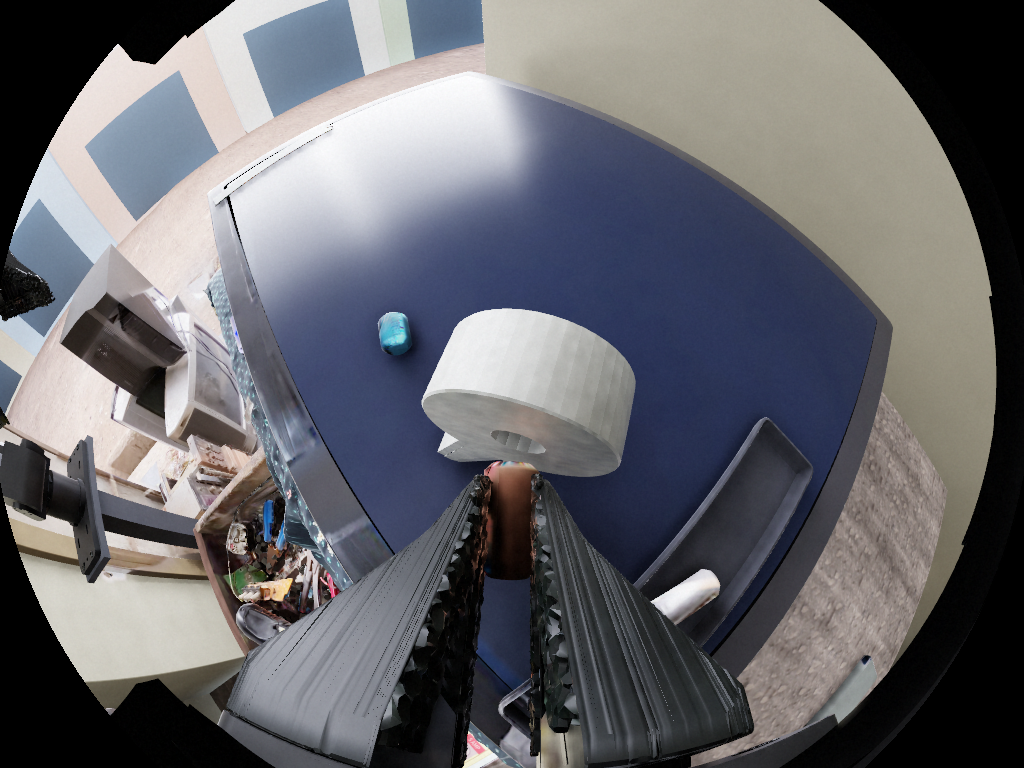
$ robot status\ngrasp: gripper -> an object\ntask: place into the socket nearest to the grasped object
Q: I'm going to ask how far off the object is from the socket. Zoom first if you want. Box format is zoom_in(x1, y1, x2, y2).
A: zoom_in(370, 330, 630, 590)
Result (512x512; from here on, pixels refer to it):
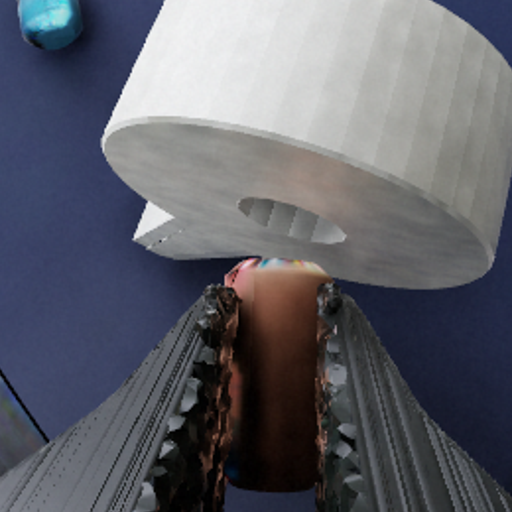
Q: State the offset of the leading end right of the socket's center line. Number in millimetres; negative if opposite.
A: 0.5
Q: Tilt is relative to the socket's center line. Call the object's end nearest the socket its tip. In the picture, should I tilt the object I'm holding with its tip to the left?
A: No
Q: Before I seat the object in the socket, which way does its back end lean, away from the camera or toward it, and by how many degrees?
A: Away from the camera, by 3 degrees.
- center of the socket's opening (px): [290, 221]
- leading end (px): [280, 264]
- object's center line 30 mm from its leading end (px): [271, 466]
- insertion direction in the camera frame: [0.30, -0.86, 0.41]
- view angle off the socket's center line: 74 deg
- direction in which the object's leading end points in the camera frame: [0.04, -0.93, 0.37]
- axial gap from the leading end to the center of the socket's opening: 7.2 mm
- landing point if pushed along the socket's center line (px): [294, 220]
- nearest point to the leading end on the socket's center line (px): [276, 265]
